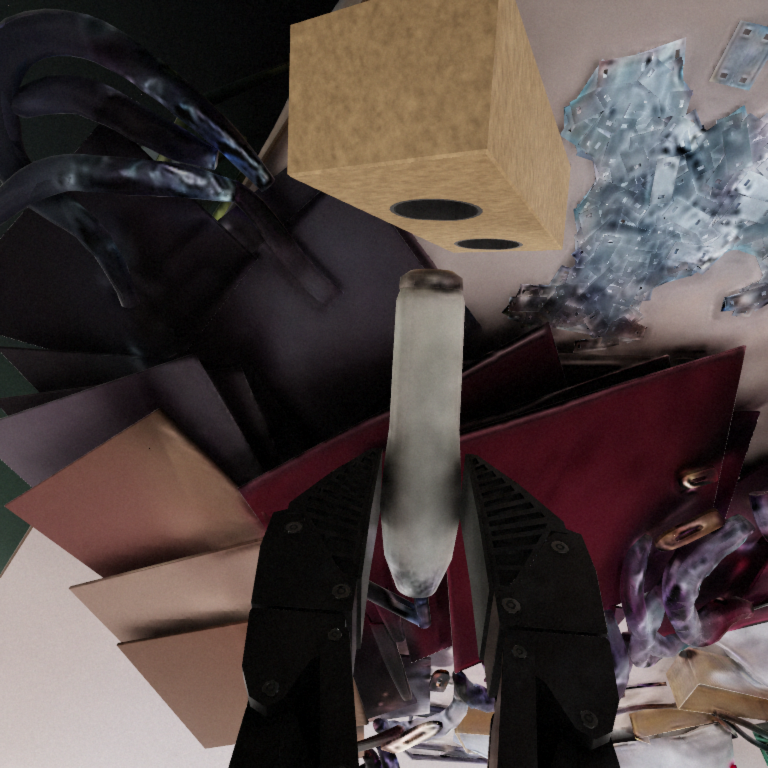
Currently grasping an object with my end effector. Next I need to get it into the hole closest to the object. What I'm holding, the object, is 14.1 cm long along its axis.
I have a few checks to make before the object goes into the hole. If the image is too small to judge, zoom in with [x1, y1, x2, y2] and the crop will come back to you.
[230, 100, 650, 520]
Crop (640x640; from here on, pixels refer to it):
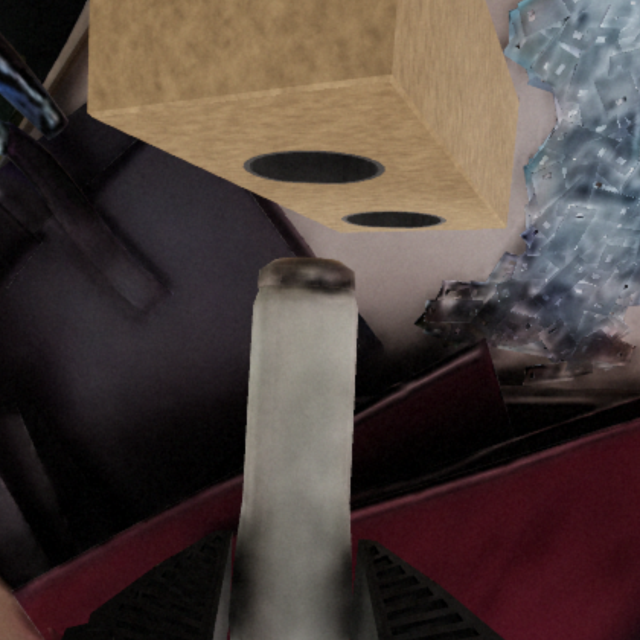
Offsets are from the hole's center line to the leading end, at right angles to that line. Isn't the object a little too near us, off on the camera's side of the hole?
No
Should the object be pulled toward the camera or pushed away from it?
pulled
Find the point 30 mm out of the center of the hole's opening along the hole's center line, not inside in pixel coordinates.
(304, 303)
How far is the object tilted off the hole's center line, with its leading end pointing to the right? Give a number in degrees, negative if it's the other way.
-0.8
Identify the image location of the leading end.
(307, 261)
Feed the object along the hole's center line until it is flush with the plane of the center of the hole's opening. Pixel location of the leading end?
(313, 176)
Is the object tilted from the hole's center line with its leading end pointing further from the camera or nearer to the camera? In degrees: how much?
0.8° further
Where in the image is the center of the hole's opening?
(313, 169)
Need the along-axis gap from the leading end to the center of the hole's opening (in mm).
19.8
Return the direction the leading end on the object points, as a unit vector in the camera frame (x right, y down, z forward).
[0.04, -0.99, -0.12]
